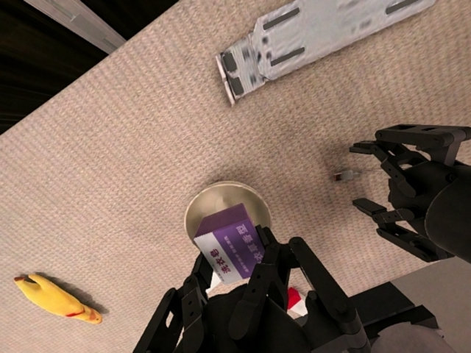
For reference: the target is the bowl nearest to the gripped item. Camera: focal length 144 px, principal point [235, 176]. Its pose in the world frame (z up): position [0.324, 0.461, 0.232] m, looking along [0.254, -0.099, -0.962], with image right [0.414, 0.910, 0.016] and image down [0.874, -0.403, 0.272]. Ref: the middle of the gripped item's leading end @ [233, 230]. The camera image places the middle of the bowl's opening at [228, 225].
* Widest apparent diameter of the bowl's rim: 85 px
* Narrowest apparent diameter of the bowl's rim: 73 px
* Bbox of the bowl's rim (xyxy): [185, 185, 270, 259]
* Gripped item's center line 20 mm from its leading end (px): [233, 240]
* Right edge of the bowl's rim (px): [270, 226]
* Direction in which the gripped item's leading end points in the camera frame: [0.02, -0.27, 0.96]
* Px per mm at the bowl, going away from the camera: 0.6
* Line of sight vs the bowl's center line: 34.6 deg
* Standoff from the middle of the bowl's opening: 2 mm
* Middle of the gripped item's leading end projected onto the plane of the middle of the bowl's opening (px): [233, 229]
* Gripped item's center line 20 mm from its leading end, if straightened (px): [233, 240]

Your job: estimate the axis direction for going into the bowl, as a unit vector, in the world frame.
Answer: [0.00, 0.00, -1.00]

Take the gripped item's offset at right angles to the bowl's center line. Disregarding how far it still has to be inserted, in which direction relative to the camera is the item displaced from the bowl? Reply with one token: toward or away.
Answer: away

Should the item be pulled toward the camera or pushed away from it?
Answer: pulled

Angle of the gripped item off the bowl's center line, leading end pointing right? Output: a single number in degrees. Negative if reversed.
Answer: 2.0

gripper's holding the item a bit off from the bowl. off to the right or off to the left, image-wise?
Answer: to the right

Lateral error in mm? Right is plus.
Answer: 8 mm

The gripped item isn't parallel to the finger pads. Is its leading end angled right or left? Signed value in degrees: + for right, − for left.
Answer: 2.1

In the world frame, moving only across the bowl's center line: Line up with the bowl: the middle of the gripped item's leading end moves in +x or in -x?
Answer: -x

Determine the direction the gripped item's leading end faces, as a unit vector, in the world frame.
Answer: [0.02, 0.03, -1.00]

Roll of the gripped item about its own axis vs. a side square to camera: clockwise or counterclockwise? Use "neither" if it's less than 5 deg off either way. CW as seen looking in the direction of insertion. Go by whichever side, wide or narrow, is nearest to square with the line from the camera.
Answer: Counterclockwise
